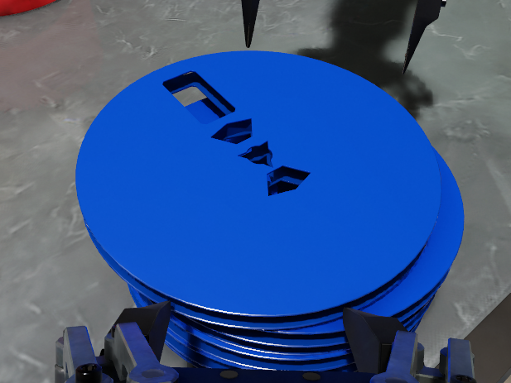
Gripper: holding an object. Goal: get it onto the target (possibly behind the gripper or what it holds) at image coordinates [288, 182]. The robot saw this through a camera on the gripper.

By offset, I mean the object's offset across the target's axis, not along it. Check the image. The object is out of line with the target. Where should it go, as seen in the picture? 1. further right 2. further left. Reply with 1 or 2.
1
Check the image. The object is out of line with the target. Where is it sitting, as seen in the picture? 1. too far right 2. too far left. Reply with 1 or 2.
2
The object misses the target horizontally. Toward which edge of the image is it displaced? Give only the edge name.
left
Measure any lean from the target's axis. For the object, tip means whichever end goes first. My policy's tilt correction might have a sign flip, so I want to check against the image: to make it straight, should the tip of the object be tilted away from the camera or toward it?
The tip should be tilted toward the camera.
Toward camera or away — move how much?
1.9 mm away from the camera.
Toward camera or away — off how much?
1.9 mm toward the camera.
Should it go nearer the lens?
No
